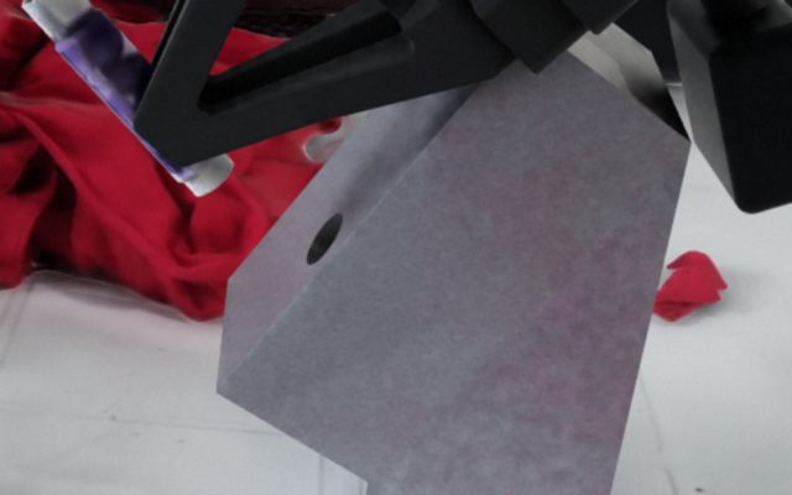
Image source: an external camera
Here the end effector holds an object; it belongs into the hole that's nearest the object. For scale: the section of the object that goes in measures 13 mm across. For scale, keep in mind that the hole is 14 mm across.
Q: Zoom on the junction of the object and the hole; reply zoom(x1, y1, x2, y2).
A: zoom(50, 0, 480, 430)
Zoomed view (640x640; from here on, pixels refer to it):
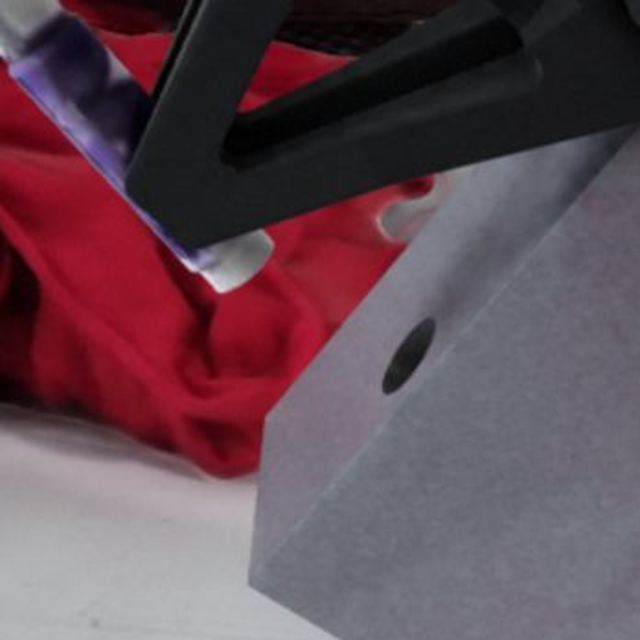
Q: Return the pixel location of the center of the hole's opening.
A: (408, 355)
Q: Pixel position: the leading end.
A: (245, 266)
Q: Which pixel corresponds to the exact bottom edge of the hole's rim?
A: (384, 394)
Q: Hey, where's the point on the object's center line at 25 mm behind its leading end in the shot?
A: (136, 146)
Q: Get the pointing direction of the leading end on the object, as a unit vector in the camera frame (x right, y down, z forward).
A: [0.59, 0.69, 0.42]
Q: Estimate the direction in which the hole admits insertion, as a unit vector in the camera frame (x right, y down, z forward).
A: [0.79, 0.52, 0.33]
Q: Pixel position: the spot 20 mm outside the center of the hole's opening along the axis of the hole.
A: (303, 287)
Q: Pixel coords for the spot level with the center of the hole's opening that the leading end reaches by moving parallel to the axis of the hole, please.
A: (401, 367)
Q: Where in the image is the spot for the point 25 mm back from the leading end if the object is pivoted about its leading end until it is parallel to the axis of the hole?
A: (105, 176)
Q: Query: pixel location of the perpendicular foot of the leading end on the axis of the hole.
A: (253, 255)
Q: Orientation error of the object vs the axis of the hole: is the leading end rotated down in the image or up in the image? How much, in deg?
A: 14.2° down
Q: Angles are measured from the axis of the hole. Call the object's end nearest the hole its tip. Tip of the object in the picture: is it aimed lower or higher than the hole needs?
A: lower
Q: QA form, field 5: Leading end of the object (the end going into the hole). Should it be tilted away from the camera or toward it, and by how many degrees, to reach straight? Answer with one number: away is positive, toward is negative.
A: -6.6°
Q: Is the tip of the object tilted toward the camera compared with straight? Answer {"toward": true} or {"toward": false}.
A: {"toward": false}
